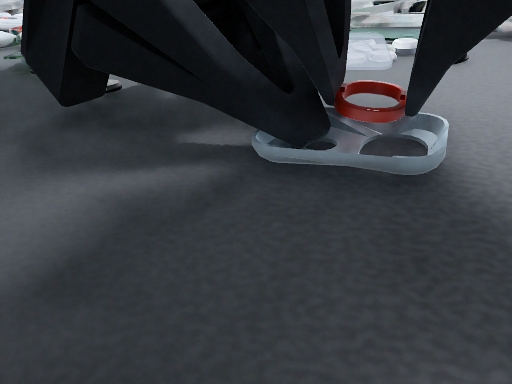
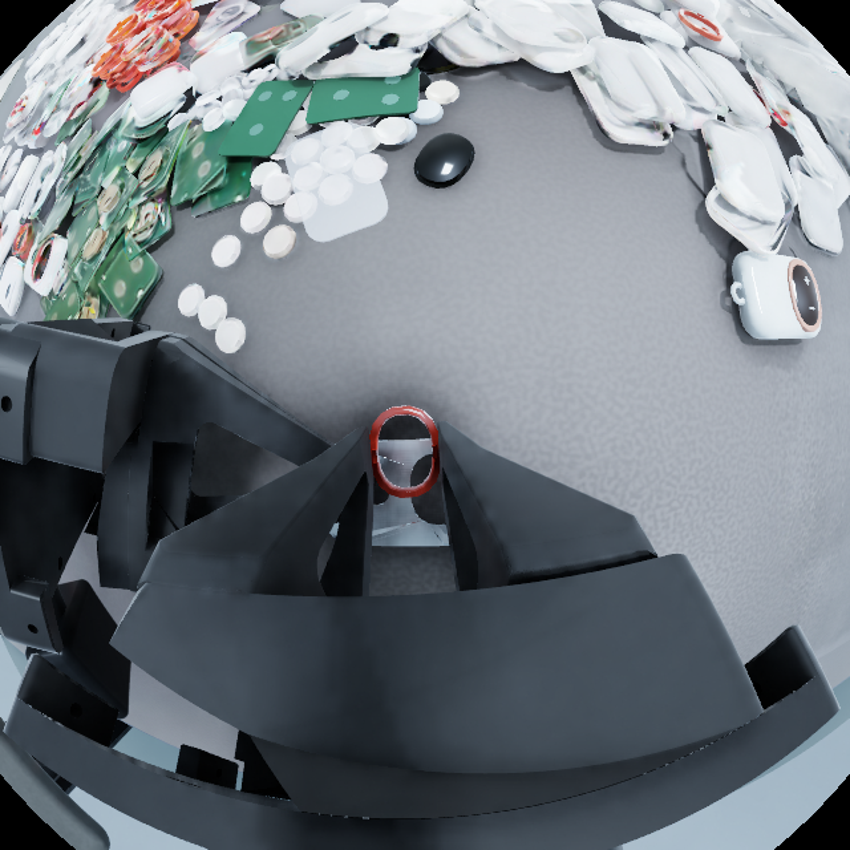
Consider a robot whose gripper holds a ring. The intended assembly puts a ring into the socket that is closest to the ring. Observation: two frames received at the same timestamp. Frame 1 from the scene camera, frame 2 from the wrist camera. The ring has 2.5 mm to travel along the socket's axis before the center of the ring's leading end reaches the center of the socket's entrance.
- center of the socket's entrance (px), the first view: [350, 130]
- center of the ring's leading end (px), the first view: [370, 106]
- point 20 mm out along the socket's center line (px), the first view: [352, 60]
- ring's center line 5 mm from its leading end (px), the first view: [373, 90]
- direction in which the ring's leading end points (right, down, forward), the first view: [-0.03, 0.87, 0.50]
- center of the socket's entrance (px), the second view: [398, 495]
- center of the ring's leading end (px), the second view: [405, 451]
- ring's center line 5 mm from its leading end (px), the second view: [404, 453]
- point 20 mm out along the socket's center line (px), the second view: [387, 514]
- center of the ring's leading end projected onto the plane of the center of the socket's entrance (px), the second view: [406, 449]
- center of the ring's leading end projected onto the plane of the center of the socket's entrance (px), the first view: [370, 114]
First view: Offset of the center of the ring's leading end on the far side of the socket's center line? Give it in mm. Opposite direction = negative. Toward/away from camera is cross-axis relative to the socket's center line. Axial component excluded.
+14.2
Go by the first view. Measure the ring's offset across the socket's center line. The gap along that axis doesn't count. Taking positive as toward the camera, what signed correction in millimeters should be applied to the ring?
+14.2 mm
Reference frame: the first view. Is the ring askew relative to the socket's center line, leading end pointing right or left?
left
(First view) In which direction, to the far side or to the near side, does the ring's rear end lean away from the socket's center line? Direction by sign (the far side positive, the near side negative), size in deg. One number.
-2
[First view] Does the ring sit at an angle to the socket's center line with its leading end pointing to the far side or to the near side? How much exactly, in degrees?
2° to the far side
